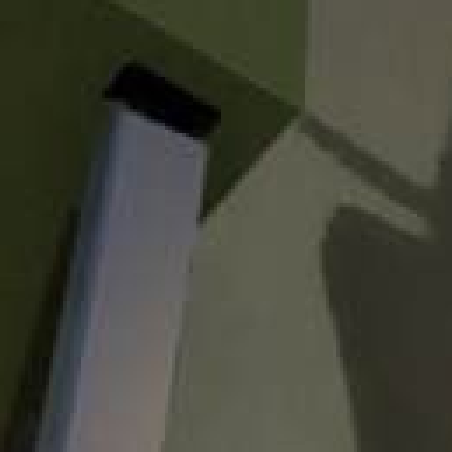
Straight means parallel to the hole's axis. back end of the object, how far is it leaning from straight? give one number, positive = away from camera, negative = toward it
+20.4°
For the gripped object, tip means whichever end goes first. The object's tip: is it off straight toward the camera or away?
Toward, by 20.4°.
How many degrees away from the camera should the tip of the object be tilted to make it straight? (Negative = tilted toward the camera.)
20.4°
